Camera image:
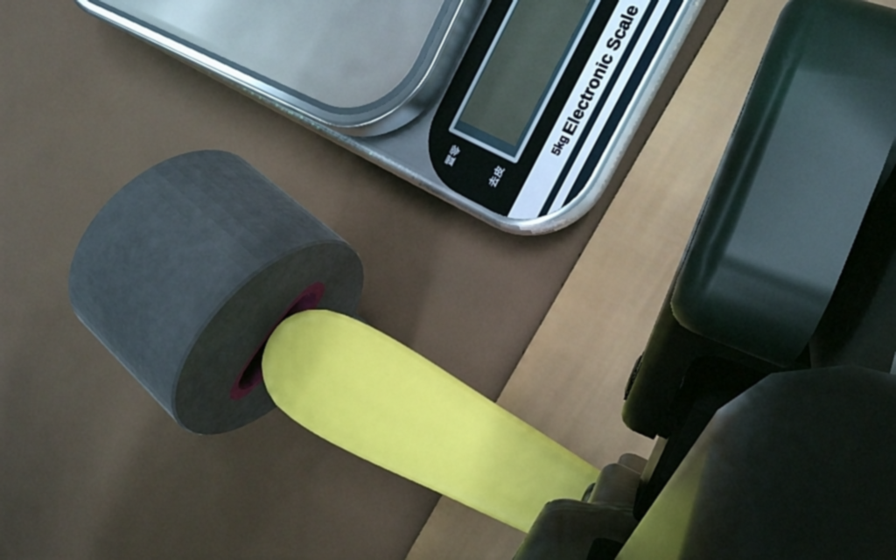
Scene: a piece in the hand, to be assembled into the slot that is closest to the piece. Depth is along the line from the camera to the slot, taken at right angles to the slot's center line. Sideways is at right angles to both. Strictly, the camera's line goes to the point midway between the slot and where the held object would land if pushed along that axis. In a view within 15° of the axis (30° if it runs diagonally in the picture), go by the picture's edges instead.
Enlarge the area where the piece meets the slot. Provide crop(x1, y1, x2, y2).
crop(60, 20, 600, 560)
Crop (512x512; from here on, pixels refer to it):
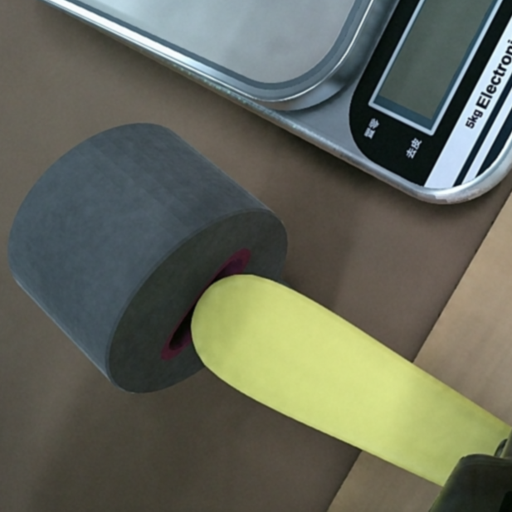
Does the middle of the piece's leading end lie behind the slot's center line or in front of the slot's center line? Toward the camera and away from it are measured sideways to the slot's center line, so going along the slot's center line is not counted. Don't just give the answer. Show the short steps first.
Leading end at (198, 302), slot at (206, 304)
Gap along the axis ≈ 3.1 mm
Pushed straight in, it lands at (189, 294)
Its miss has a component of 19.4 px toward the viewer
Scale that way ≈ 2.19 px/mm
Offset = 19.4 / 2.19 = 8.9 mm
Answer: in front
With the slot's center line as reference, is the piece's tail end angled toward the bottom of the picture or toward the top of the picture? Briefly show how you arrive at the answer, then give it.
Leading end at (198, 302)
50 mm back along its center line: (405, 418)
If it were straight, that would be at (372, 463)
The difference has a component of 56.2 px toward the top of the picture
At about 5.32 px/mm, that's 56.2 / 5.32 = 10.6 mm
Its tail end leans asin(10.6 / 50) = 12° that way, so its leading end points toward the bottom of the picture
Answer: up
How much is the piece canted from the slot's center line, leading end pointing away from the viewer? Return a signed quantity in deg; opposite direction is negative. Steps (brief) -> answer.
If it were straight, the piece would be seen about 62° from end-on
It's seen about 65° from end-on
Its tail end leans 65 - 62 = 3° away from the viewer, so its leading end points toward the viewer
Answer: -3
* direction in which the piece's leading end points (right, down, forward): [-0.86, -0.43, 0.28]
